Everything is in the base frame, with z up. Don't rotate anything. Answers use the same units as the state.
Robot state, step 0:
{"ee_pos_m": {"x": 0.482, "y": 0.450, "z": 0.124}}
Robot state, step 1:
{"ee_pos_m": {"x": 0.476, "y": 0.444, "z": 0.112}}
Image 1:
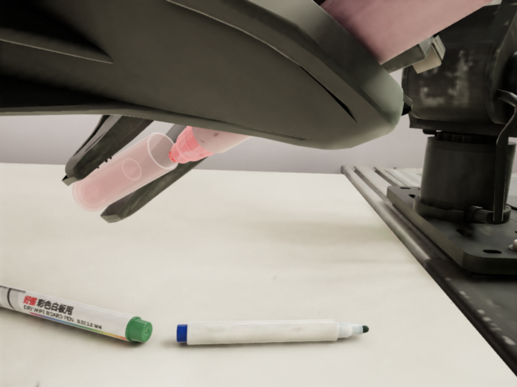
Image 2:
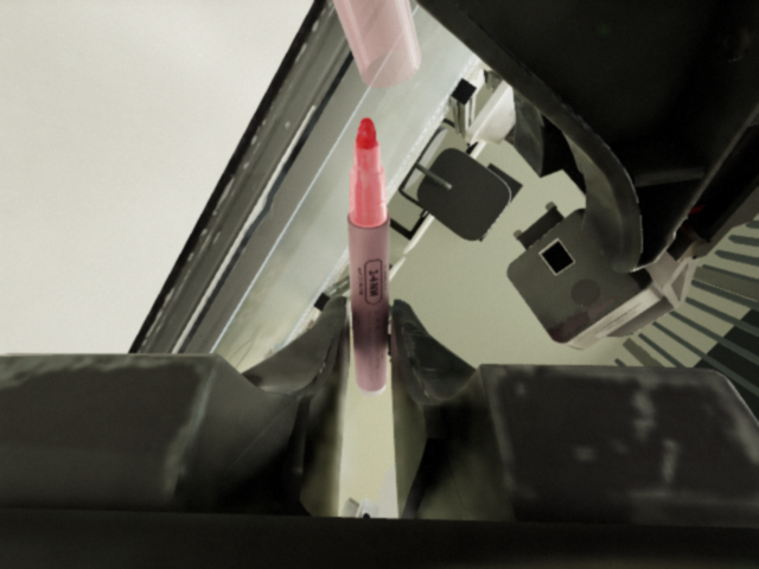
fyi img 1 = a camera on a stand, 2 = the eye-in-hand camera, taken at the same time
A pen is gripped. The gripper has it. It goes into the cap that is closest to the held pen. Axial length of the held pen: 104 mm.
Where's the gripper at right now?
{"x": 0.476, "y": 0.444, "z": 0.112}
